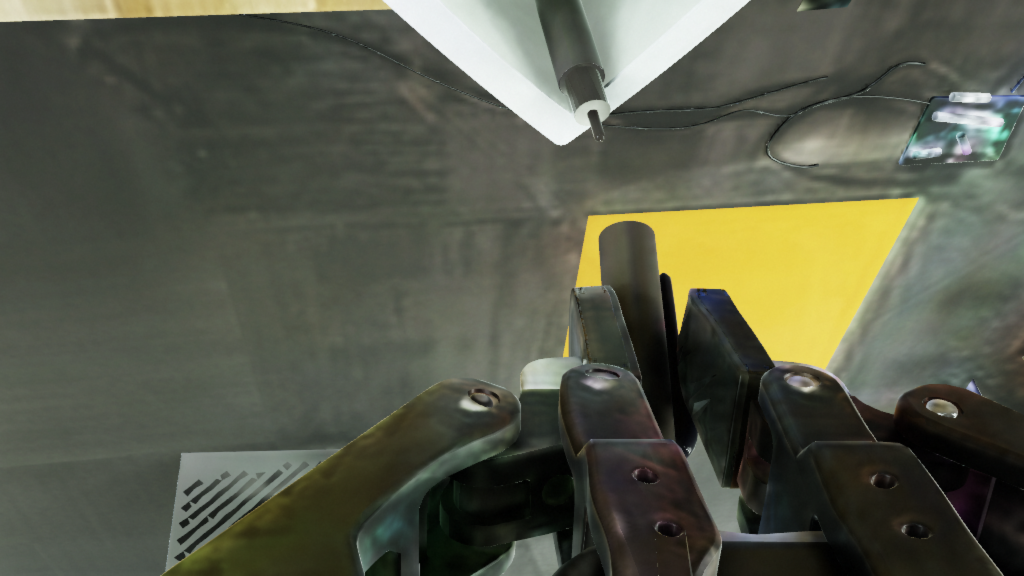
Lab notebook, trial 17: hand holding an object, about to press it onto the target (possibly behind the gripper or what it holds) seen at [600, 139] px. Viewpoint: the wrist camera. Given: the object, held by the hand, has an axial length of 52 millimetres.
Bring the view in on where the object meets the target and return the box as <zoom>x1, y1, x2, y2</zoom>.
<zoom>470, 70, 780, 380</zoom>
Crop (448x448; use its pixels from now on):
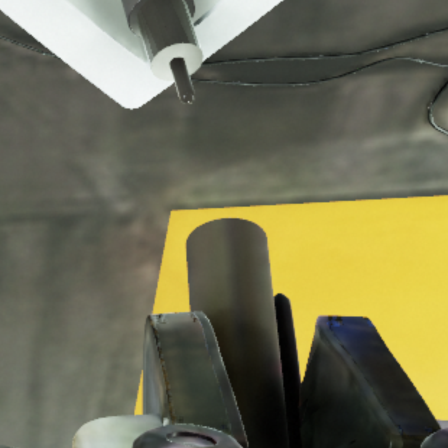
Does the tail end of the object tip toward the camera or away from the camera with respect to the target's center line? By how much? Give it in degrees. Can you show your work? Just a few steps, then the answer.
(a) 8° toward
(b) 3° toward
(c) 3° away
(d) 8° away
If it were straight, the object would be seen about 47° from end-on
It's seen about 55° from end-on
Its tail end leans 55 - 47 = 8° away from the camera, so its leading end points toward the camera
Final answer: d
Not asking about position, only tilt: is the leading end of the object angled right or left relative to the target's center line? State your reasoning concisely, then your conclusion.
Leading end at (226, 240)
30 mm back along its center line: (242, 415)
If it were straight, that would be at (275, 393)
The difference has a component of 39.0 px left
At about 7.3 px/mm, that's 39.0 / 7.3 = 5.3 mm
Its tail end leans asin(5.3 / 30) = 10° that way, so its leading end points right
Final answer: right
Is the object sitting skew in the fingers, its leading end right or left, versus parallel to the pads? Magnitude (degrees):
0°
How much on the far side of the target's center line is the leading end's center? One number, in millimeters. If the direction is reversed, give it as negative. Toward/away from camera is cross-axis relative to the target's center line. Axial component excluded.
3.8
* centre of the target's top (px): (188, 100)
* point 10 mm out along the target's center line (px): (201, 139)
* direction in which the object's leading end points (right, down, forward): [0.00, -0.84, 0.54]
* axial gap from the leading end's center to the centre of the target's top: 29.4 mm
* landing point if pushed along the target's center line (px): (186, 119)
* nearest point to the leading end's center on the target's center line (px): (229, 221)
